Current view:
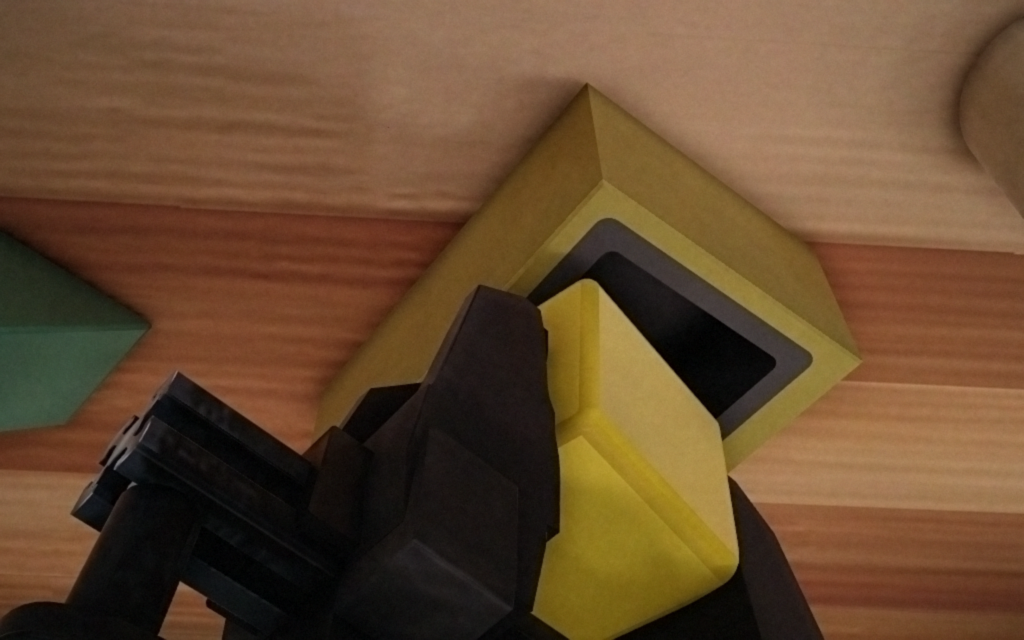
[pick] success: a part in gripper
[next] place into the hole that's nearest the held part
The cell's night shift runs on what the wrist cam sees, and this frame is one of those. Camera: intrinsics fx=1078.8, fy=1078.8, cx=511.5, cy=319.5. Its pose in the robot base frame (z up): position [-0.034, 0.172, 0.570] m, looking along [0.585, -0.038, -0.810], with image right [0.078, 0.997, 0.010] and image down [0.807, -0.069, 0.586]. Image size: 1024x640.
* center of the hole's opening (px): (624, 377)
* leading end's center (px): (571, 397)
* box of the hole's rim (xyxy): [471, 246, 781, 487]
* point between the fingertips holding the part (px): (574, 444)
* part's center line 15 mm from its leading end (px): (568, 472)
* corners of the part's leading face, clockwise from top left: (421, 375), (590, 268), (721, 420), (556, 508)
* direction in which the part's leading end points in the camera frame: [0.07, -0.55, 0.83]
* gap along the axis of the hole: 4.2 mm
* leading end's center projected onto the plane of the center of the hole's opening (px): (570, 378)
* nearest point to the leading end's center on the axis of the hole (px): (627, 396)

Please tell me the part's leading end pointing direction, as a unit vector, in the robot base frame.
[0.05, 0.08, -1.00]

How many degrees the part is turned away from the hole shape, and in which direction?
14° clockwise

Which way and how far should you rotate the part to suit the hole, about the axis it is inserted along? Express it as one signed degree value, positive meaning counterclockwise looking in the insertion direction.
+14°

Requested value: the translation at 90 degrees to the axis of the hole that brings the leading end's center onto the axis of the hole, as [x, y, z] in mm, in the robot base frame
[0.5, 7.5, 0.0]

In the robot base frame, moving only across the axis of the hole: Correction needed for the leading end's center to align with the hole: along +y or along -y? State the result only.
+y

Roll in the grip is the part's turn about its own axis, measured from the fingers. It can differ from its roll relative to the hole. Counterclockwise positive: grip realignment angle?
+9°

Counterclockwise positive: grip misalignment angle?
-9°

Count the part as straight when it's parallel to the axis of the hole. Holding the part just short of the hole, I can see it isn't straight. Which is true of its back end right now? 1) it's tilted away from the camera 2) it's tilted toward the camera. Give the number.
2

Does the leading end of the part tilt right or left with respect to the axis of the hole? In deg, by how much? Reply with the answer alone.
4° right

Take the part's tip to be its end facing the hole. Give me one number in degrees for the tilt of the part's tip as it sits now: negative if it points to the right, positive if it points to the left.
-4°

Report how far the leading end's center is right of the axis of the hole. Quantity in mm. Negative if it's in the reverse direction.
-7.5
